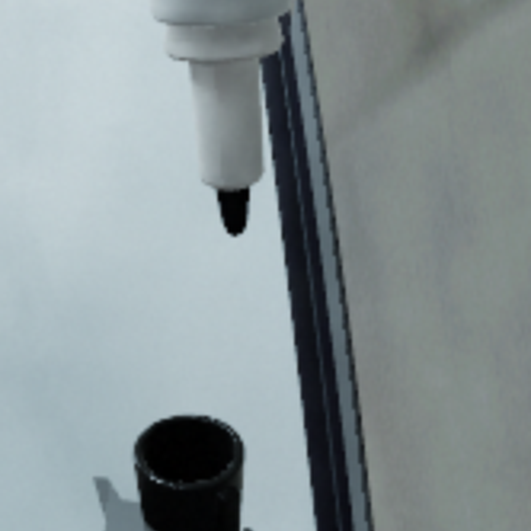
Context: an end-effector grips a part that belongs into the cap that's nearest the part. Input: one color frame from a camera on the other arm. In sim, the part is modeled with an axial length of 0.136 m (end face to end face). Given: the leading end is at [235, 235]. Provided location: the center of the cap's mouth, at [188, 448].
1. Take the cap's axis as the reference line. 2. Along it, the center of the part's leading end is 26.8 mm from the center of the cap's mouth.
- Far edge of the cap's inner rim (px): [189, 419]
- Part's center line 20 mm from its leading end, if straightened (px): [238, 68]
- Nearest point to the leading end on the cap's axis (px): [183, 266]
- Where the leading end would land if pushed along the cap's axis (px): [233, 411]
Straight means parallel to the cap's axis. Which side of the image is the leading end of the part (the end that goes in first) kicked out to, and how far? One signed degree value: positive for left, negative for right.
-4°
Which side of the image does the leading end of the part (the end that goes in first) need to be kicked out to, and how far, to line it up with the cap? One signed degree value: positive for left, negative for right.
4°
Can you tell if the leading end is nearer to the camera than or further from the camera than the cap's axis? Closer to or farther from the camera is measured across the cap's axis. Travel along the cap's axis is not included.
Further
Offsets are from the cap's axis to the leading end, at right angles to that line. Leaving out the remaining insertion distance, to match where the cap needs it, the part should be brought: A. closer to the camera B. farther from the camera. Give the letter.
A
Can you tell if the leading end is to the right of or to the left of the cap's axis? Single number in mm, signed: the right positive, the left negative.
6
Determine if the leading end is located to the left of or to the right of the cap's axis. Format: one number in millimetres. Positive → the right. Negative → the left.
6
